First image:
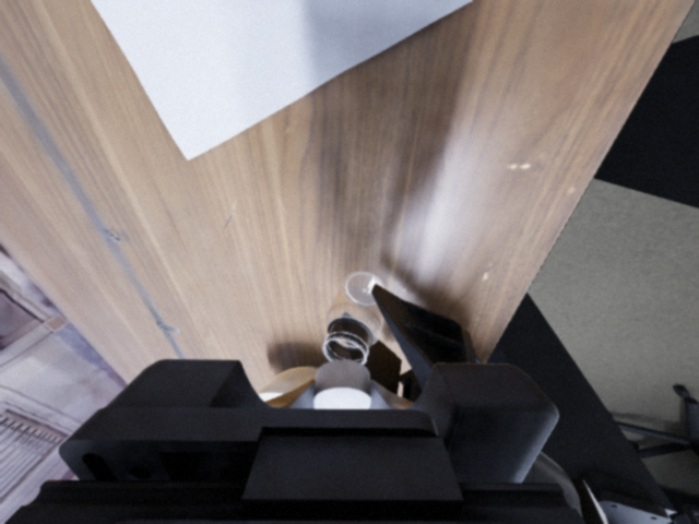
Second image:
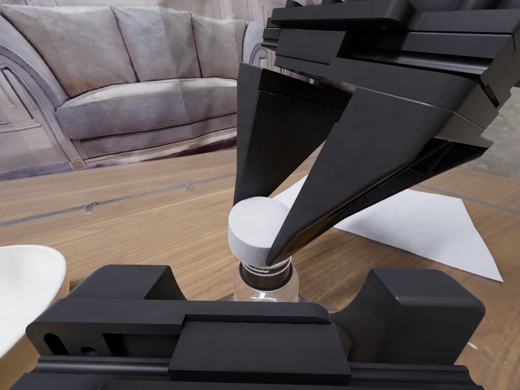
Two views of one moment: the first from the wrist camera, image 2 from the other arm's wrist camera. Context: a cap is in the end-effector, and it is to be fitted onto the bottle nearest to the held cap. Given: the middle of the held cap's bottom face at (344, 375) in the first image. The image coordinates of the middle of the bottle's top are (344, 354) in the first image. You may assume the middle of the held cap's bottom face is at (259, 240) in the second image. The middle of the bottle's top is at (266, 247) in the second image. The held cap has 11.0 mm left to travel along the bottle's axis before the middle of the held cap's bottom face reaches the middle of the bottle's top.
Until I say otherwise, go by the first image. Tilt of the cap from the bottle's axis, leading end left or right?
Left
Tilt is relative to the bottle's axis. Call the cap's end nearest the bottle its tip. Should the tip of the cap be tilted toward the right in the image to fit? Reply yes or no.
yes
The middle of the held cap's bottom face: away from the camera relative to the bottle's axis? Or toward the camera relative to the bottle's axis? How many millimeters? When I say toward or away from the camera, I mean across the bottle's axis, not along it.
6.2 mm away
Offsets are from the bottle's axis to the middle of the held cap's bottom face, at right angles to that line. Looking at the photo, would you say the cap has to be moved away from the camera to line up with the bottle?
No
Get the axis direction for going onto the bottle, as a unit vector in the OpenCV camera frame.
[0.25, -0.50, 0.83]
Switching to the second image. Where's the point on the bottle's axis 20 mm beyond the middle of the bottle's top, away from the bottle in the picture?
(266, 221)
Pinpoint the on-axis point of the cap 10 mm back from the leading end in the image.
(261, 229)
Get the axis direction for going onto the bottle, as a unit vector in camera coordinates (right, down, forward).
[0.01, 0.90, 0.44]
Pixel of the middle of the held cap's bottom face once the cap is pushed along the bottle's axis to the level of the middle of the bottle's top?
(259, 254)
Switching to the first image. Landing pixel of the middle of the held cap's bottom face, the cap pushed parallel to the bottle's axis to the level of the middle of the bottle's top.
(348, 361)
